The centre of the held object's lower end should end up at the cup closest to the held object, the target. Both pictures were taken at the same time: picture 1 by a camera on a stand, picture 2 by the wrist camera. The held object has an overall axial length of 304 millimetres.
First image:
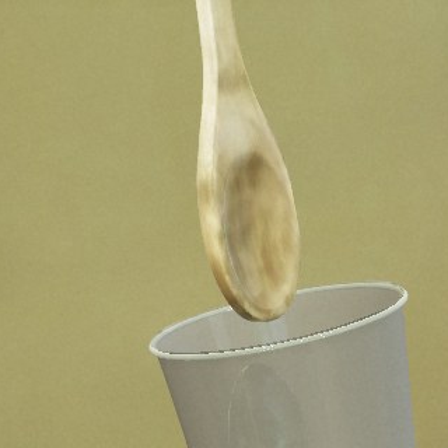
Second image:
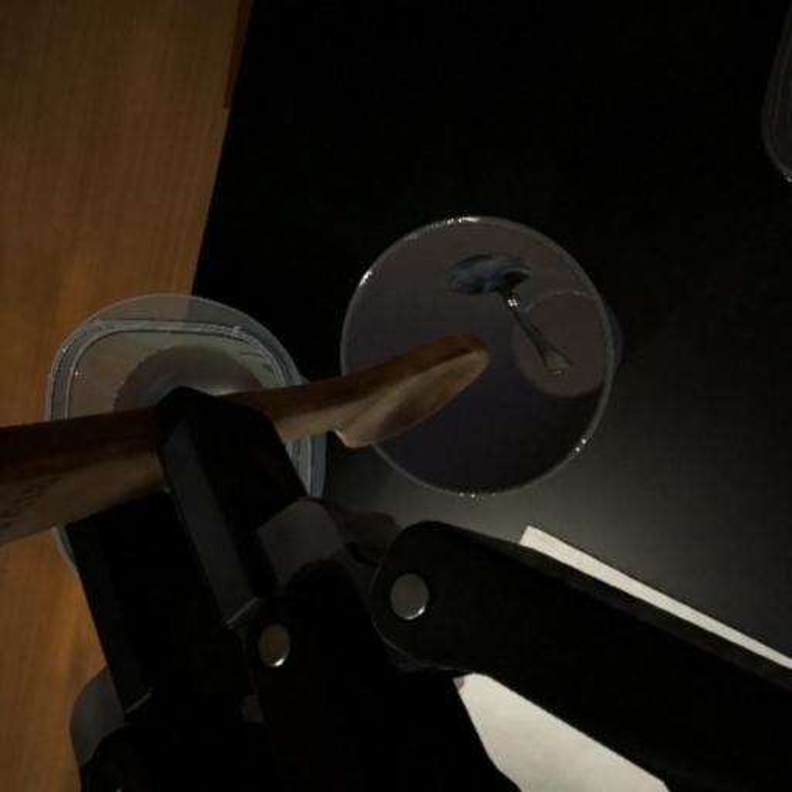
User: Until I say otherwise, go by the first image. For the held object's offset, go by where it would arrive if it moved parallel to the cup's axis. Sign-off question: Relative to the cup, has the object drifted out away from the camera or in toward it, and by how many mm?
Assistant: In toward the camera, 9.9 mm
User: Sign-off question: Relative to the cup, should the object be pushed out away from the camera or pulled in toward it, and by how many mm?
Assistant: Out away from the camera, 9.9 mm
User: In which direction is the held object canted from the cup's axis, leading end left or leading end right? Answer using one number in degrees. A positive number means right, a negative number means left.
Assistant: -3
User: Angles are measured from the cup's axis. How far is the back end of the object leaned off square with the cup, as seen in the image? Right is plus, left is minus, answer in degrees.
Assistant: 3°
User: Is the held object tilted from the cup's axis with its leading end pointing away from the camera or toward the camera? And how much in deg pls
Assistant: toward, 1°
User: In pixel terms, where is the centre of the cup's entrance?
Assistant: (277, 316)
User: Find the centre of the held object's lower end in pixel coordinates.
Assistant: (267, 320)
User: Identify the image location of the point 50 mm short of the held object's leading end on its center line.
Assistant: (248, 187)
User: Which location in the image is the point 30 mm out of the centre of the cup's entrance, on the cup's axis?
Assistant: (260, 238)
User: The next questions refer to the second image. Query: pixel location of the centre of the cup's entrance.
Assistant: (467, 358)
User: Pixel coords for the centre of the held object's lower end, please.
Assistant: (452, 385)
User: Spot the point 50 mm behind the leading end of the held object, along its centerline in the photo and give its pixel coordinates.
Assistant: (409, 396)
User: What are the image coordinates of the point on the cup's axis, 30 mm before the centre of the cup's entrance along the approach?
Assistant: (439, 363)
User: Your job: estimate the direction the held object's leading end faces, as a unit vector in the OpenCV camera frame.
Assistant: [0.31, -0.07, 0.95]
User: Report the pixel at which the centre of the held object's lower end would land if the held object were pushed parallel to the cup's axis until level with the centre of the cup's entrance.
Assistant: (453, 385)
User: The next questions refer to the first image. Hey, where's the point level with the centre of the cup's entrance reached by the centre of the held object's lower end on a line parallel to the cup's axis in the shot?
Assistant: (268, 323)
